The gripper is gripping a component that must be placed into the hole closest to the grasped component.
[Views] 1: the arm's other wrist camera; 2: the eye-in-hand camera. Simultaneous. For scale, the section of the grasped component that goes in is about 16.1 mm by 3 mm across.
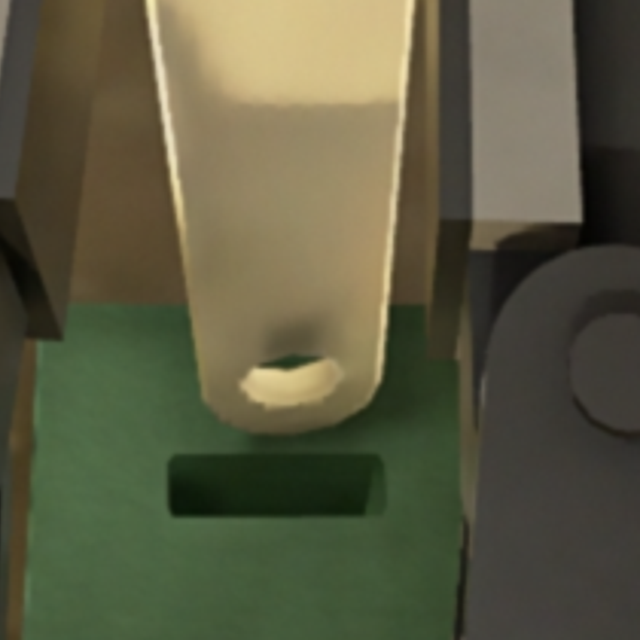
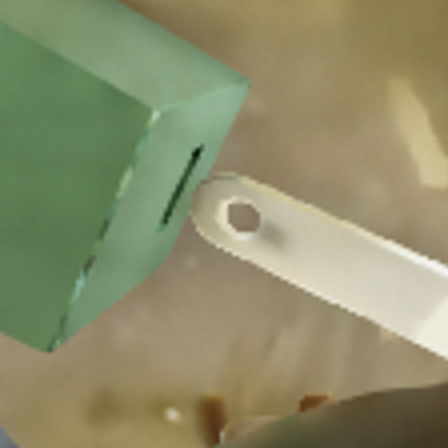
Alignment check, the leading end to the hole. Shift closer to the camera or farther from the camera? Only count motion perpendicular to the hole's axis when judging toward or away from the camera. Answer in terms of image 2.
closer

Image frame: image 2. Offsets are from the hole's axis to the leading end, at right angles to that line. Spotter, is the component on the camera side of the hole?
No

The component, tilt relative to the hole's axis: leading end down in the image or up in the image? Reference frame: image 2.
down

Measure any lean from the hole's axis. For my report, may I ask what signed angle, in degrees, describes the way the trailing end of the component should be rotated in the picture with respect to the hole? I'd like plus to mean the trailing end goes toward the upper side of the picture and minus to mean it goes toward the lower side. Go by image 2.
-4.4°

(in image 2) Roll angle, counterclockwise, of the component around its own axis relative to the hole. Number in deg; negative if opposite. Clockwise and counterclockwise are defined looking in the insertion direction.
4.3

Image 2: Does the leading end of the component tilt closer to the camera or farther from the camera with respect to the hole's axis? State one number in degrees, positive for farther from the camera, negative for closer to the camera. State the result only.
1.0
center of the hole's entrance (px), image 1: [276, 484]
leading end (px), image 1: [291, 419]
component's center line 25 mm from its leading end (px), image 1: [287, 267]
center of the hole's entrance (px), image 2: [179, 189]
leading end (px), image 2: [192, 193]
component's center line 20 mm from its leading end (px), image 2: [293, 240]
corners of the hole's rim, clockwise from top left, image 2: [194, 148], [204, 143], [165, 227], [153, 235]
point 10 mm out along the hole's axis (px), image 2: [230, 218]
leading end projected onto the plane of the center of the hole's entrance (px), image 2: [186, 190]
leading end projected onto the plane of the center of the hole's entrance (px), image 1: [290, 426]

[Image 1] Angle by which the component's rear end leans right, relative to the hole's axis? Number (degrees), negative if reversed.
-4.5

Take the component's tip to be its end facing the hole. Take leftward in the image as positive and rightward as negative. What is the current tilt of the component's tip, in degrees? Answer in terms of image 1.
-4.5°
